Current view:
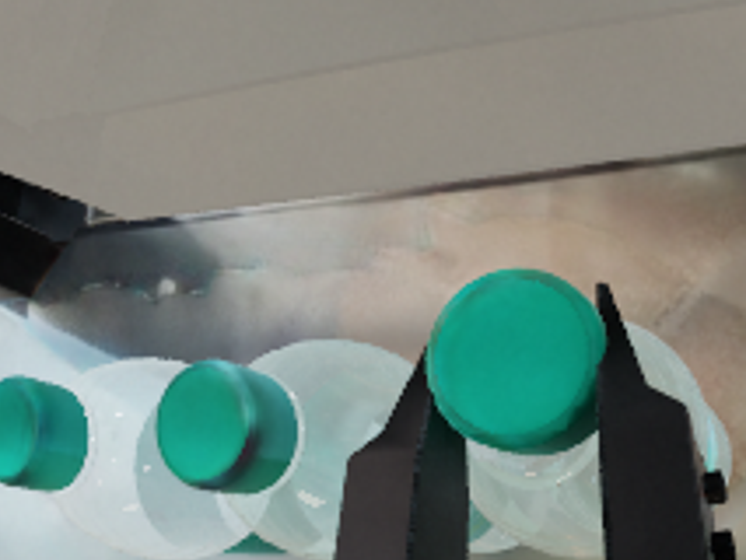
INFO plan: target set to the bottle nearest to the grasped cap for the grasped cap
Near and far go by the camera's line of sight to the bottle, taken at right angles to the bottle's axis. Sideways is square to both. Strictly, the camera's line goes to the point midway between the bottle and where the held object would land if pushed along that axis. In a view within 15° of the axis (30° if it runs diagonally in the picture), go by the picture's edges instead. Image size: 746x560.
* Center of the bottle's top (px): (510,407)
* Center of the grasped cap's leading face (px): (538,371)
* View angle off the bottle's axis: 18°
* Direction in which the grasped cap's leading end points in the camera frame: [0.24, 0.39, 0.89]
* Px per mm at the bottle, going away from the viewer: 4.8
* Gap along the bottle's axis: 15.5 mm
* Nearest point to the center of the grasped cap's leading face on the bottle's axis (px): (486,396)
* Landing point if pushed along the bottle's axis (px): (558,383)
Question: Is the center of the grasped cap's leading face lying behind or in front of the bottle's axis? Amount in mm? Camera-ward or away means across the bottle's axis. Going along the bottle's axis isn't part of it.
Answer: 6.5 mm in front
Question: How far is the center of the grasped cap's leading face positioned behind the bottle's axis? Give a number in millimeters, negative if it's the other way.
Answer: -6.5
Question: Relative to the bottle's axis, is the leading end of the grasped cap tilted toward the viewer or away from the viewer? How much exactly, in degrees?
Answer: 0°
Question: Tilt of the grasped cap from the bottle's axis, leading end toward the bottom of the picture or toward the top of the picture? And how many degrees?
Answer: 1° up
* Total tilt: 1°
